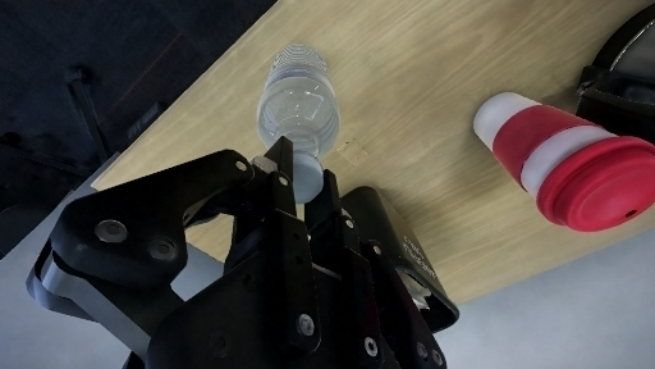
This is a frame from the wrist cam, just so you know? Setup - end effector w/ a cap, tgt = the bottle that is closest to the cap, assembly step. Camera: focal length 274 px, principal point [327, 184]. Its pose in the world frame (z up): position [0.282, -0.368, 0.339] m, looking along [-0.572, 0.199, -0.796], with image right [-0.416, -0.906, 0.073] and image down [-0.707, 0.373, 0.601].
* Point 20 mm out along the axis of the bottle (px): [297, 166]
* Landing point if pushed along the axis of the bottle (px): [298, 150]
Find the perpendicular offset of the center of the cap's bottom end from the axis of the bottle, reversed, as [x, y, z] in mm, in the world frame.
[0.3, -0.1, 0.0]
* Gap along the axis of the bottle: 26.0 mm
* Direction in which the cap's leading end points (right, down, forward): [-0.13, -0.57, 0.81]
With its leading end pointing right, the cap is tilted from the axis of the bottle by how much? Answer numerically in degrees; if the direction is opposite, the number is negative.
-3
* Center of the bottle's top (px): [298, 149]
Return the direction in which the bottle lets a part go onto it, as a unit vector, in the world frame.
[0.00, 0.00, -1.00]
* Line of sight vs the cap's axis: 32°
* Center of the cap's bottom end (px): [297, 173]
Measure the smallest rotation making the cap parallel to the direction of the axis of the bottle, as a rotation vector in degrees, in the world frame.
[-4, -1, 0]
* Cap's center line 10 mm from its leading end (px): [298, 183]
